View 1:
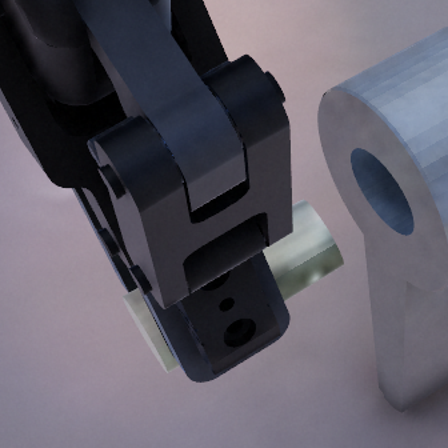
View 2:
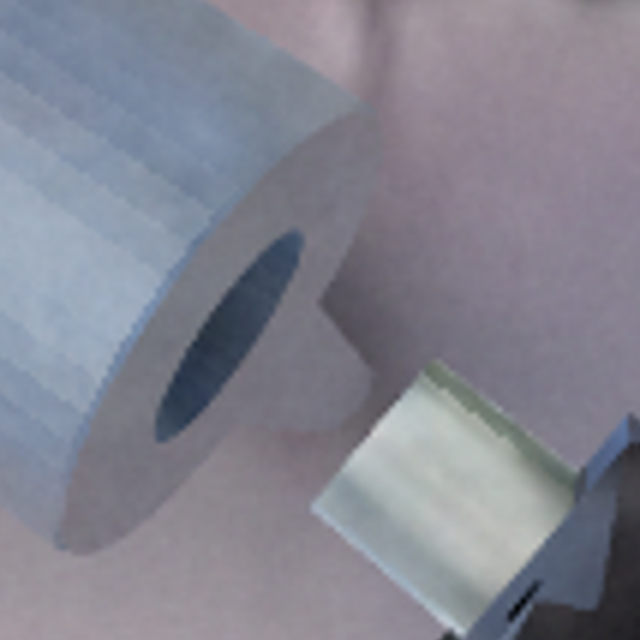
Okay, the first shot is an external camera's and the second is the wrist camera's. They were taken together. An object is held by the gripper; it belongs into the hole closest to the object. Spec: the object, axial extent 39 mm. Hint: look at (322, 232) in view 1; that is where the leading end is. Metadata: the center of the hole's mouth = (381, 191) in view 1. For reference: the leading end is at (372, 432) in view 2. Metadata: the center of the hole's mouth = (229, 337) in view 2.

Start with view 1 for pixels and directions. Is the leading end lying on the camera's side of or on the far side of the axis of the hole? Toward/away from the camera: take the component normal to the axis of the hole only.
Far side
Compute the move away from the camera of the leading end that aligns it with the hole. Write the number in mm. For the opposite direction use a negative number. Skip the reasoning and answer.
-1.4
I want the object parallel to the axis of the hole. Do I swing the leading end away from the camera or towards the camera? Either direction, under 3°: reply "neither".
Away
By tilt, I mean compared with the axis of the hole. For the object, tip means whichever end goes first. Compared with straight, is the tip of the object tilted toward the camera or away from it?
The tip is tilted 10° toward the camera.
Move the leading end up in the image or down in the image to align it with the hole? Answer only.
Up
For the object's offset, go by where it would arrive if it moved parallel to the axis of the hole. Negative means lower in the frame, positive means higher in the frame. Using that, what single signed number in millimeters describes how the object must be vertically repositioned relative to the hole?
+1.2 mm
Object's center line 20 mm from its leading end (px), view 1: (232, 283)
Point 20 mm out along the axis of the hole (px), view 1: (296, 240)
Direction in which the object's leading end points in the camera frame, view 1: [0.85, -0.49, 0.21]
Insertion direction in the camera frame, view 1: [0.80, -0.47, 0.37]
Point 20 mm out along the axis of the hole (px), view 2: (426, 473)
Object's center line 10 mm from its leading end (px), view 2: (465, 510)
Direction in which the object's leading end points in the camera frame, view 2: [-0.76, -0.64, -0.10]
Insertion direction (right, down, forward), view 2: [-0.82, -0.57, 0.04]
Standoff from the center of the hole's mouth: 14.2 mm
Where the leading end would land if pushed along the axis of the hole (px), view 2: (235, 337)
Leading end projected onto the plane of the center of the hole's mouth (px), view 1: (382, 198)
